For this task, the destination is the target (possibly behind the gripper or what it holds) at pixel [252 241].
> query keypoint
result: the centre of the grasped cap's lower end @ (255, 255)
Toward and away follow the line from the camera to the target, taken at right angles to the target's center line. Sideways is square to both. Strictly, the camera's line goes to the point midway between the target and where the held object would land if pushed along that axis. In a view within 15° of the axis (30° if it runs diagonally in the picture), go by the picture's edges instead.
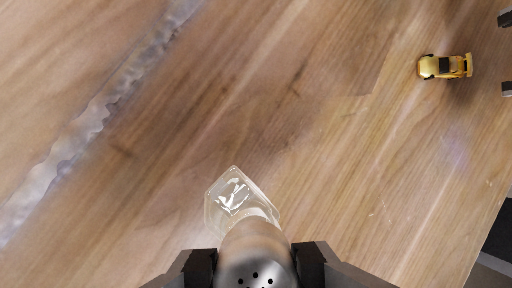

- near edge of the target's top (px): (241, 213)
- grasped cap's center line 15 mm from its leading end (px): (255, 280)
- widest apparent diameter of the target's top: 66 px
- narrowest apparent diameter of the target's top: 58 px
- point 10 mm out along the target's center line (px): (257, 253)
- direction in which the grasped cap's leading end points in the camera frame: [-0.01, -0.01, 1.00]
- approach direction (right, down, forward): [-0.22, 0.00, 0.97]
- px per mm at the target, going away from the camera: 2.0
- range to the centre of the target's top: 10.1 cm
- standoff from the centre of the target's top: 5 mm
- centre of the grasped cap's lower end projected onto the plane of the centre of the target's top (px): (252, 249)
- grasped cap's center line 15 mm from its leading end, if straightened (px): (263, 279)

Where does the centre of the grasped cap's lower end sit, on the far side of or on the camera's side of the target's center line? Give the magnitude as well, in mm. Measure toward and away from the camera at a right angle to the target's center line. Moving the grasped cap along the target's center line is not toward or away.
far side, 3 mm

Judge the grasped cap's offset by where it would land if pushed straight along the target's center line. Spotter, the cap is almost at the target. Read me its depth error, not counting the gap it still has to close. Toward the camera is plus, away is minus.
-3 mm

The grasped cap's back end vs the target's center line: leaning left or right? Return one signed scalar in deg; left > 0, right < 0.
12

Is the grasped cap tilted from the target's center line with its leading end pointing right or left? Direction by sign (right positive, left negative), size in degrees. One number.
12

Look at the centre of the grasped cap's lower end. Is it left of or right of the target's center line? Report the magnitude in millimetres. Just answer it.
left, 1 mm
